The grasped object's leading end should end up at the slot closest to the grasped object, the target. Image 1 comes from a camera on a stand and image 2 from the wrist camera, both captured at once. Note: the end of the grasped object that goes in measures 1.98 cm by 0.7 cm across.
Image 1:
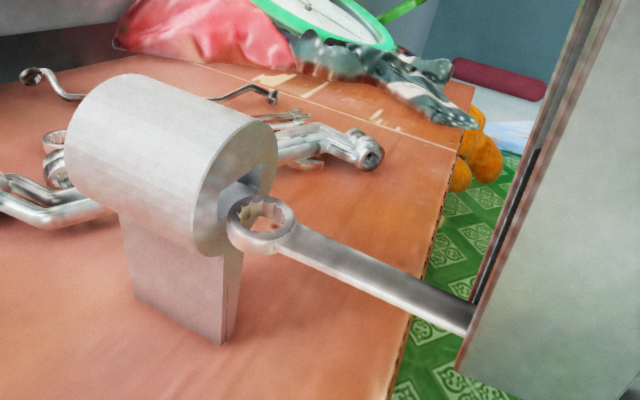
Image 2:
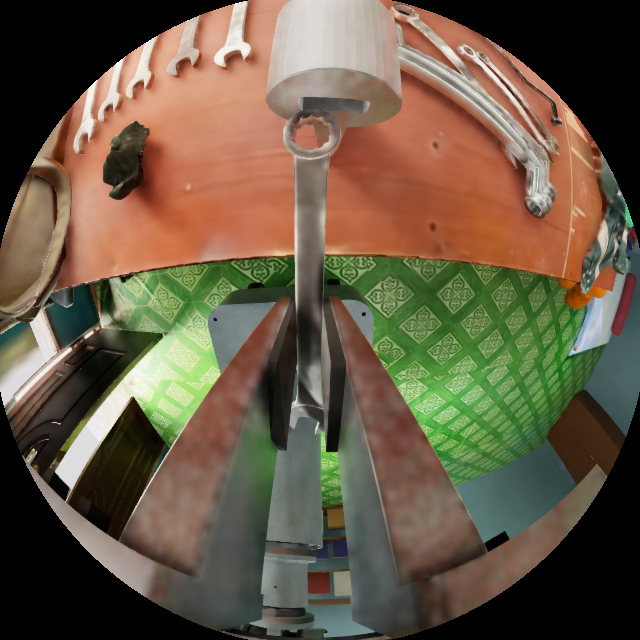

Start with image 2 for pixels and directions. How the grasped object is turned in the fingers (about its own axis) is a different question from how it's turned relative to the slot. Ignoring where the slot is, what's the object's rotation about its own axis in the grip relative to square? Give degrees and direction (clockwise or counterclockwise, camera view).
7° counterclockwise
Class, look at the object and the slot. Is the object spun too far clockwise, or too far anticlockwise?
anticlockwise
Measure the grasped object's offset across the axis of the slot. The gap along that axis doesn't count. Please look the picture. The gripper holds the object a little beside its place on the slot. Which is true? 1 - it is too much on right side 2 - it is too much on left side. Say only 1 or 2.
2
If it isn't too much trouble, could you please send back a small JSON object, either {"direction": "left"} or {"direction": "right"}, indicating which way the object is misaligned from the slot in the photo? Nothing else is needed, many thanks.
{"direction": "left"}
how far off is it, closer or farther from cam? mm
farther, 2 mm
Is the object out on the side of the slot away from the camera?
Yes
